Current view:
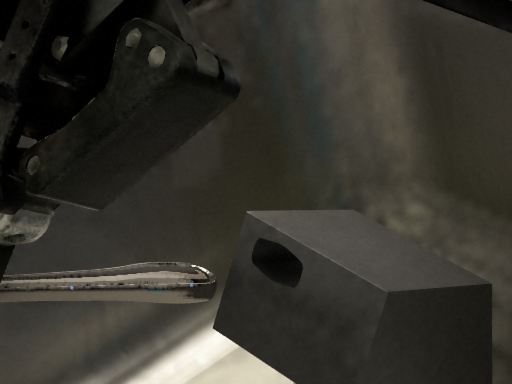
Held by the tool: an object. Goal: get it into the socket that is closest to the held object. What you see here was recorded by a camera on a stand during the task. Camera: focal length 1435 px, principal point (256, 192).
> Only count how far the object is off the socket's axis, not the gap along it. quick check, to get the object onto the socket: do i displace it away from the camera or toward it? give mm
toward the camera, 14.0 mm

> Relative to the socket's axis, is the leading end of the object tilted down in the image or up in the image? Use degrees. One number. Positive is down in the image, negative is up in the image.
+1

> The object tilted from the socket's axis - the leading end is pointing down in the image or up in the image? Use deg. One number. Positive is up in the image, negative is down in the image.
-1

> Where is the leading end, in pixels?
(207, 280)

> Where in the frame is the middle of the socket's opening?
(276, 262)

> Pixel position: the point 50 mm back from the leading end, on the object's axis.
(97, 284)

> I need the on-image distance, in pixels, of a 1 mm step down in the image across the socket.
2.9

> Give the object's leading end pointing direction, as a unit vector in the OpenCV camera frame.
[0.68, 0.02, 0.73]

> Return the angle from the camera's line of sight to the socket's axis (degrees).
43°

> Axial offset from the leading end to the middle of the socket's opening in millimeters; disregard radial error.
20.3 mm

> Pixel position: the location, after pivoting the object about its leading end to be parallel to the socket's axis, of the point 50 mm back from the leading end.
(96, 287)

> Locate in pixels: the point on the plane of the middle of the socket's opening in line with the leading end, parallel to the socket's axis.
(248, 278)
